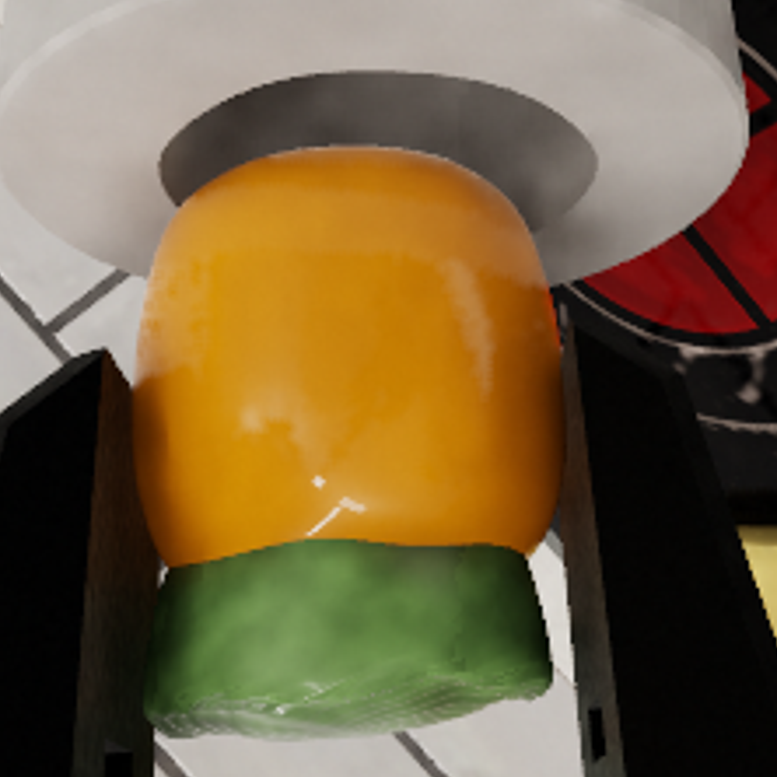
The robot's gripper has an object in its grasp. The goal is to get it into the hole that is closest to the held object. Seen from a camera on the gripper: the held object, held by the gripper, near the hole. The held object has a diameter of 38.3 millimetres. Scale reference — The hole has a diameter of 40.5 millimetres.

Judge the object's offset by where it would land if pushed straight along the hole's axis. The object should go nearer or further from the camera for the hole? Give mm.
Nearer, 4.1 mm.
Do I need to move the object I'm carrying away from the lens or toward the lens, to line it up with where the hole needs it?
I need to move it toward the lens.
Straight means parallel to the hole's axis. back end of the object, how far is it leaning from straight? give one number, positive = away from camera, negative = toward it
+2°
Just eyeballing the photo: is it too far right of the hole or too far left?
It's too far left.
